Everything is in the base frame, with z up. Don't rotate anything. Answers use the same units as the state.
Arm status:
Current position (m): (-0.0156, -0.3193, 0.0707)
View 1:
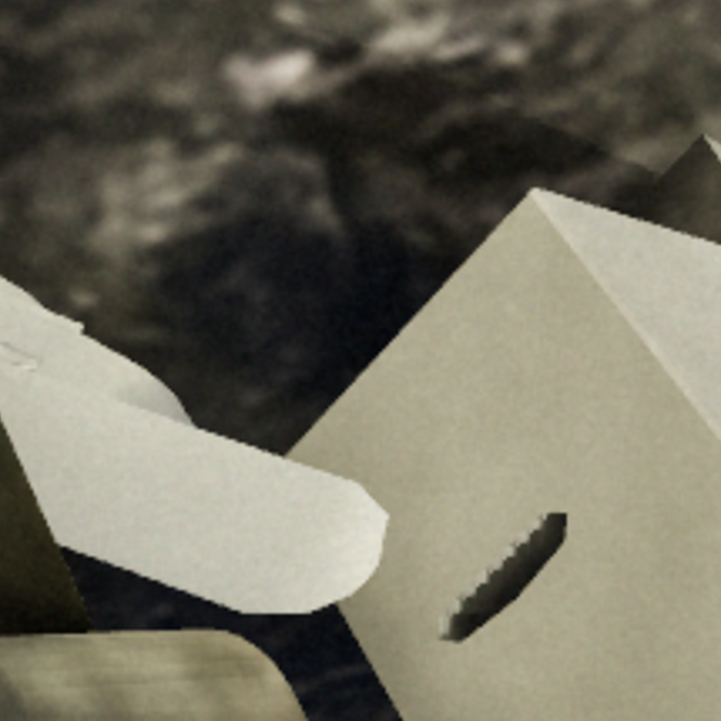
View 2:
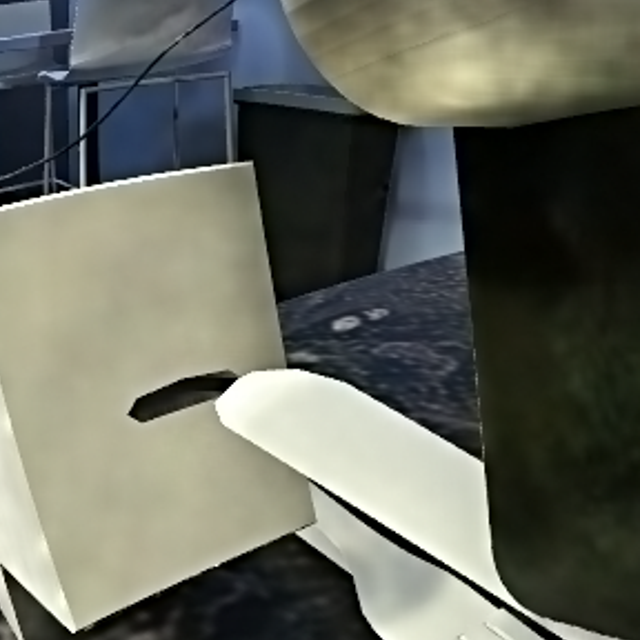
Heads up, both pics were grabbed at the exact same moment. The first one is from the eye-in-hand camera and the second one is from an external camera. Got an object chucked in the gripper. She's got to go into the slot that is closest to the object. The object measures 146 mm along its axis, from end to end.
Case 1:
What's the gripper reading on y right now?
-0.3193
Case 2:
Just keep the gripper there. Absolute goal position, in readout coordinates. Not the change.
(-0.0156, -0.3193, 0.0707)
